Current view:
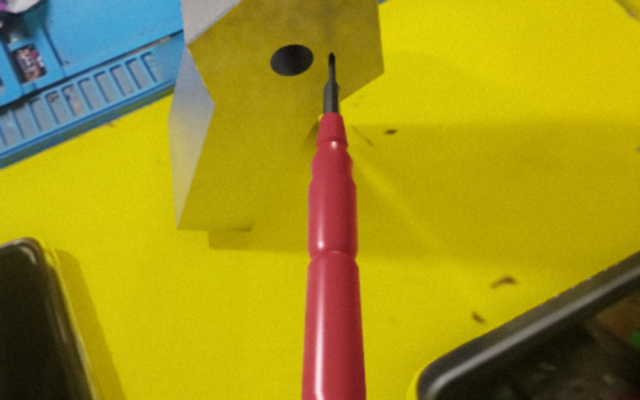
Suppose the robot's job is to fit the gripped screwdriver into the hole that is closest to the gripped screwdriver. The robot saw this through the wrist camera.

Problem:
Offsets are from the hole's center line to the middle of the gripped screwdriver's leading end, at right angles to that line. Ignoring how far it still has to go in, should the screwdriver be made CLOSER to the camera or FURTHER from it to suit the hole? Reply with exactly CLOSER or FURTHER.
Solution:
FURTHER
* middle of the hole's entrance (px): (291, 60)
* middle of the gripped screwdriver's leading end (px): (331, 51)
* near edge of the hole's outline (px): (287, 45)
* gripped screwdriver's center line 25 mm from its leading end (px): (332, 138)
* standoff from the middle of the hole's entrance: 2.0 mm
